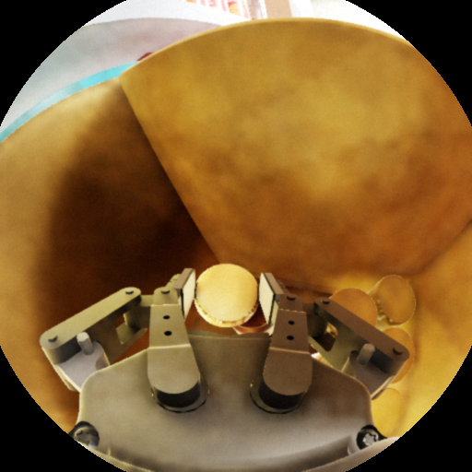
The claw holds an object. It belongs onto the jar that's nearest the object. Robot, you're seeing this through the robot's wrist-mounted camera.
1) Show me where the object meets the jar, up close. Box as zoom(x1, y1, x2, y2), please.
zoom(120, 210, 300, 390)
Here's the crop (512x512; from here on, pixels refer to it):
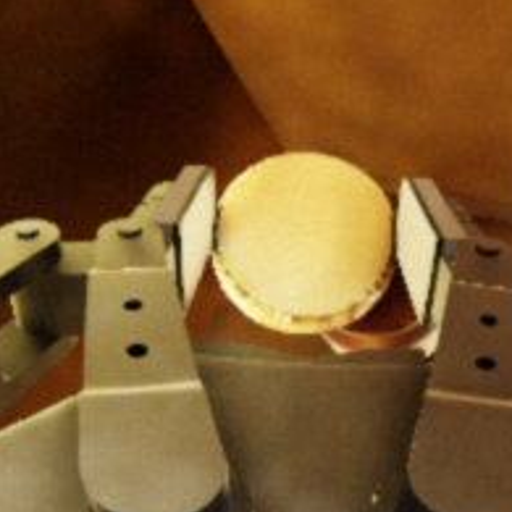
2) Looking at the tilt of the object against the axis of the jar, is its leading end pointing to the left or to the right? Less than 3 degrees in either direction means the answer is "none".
Left
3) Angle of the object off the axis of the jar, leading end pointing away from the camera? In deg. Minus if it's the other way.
5
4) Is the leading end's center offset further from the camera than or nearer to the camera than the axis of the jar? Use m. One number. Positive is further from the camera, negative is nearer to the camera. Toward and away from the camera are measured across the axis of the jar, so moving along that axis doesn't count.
0.007
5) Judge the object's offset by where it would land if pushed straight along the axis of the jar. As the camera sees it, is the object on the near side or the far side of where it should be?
the far side
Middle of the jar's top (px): (371, 255)
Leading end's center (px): (304, 245)
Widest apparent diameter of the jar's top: 148 px
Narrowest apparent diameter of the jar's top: 134 px
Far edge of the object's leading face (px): (278, 169)
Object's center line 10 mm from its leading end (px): (305, 231)
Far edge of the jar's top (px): (344, 195)
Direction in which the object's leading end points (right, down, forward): [-0.08, 0.65, 0.76]
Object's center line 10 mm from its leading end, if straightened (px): (296, 231)
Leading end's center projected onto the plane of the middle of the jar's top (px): (309, 255)
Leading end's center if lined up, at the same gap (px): (368, 245)
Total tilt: 14 degrees
